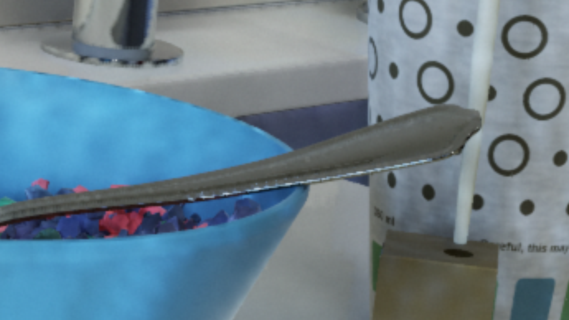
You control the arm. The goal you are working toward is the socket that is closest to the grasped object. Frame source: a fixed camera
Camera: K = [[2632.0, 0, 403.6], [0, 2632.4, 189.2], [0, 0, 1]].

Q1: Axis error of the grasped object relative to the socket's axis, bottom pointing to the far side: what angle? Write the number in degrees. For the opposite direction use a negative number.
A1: 0
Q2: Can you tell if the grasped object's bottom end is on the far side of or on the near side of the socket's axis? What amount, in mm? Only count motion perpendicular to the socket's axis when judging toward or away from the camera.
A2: 1.5 mm to the far side
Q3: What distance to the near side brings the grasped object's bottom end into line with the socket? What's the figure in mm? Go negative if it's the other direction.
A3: 1.5
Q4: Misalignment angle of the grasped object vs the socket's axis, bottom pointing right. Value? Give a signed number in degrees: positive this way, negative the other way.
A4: 0
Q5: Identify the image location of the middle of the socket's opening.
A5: (458, 253)
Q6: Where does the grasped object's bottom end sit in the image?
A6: (459, 243)
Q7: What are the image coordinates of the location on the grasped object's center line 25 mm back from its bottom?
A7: (471, 144)
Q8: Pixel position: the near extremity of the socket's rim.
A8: (458, 256)
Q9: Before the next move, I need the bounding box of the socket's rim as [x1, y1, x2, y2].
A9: [443, 248, 473, 257]
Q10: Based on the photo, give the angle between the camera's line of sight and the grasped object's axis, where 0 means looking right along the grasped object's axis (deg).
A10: 76
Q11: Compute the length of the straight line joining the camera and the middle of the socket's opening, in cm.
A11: 64.9 cm
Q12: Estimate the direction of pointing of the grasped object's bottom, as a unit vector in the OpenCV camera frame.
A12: [-0.11, 0.97, 0.23]
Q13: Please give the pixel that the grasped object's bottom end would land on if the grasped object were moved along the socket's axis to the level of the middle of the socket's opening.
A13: (458, 251)
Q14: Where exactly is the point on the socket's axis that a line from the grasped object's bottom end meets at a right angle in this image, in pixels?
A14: (459, 244)
